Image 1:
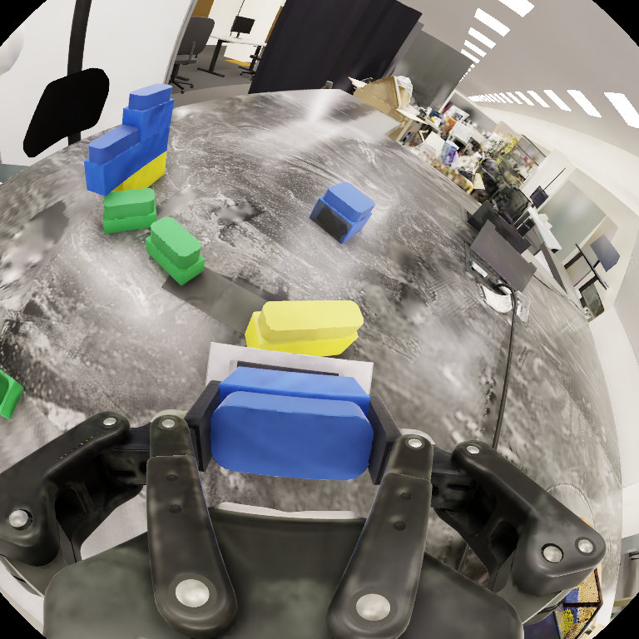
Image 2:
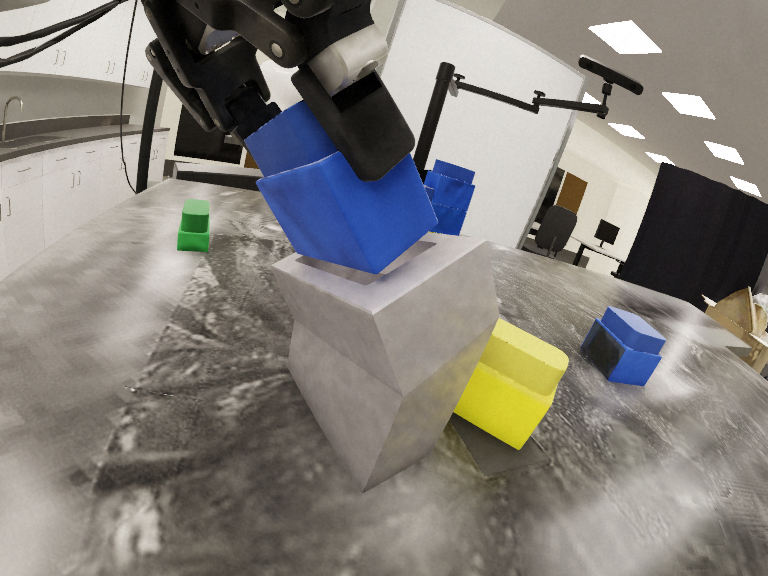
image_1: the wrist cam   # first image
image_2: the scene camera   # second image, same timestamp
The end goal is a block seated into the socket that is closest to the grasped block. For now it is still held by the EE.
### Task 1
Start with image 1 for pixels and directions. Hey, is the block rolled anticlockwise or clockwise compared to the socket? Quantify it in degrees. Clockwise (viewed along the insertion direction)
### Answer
2° anticlockwise
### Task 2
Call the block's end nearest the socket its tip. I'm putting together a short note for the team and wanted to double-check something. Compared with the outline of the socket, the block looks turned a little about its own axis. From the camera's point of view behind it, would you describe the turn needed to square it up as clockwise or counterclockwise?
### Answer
Clockwise
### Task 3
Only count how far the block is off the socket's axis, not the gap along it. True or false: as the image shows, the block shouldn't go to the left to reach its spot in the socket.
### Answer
False
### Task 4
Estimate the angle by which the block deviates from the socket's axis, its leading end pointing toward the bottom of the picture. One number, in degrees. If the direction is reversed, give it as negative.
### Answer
-9
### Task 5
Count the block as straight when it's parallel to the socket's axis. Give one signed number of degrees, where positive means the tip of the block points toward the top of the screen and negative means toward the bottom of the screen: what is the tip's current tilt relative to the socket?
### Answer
9
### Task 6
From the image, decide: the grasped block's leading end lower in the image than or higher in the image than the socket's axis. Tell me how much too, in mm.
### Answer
1 mm lower
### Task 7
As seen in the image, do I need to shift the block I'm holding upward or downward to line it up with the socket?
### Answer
upward
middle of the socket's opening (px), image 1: (283, 396)
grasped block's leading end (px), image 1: (293, 400)
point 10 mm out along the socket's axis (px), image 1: (282, 399)
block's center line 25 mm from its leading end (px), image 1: (292, 416)
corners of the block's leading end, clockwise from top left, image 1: (237, 366), (355, 377), (348, 430), (235, 420)
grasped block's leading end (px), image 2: (358, 239)
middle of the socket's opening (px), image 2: (356, 252)
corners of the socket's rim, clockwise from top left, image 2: (293, 260), (349, 231), (438, 243), (366, 286)
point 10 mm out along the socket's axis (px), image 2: (348, 230)
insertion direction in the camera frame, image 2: [0.29, 0.86, 0.42]
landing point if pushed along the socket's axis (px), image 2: (363, 254)
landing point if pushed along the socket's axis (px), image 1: (294, 398)
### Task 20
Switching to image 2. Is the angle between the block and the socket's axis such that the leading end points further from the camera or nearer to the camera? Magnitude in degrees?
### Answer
5° further
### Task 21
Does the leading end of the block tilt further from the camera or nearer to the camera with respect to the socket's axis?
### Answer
further
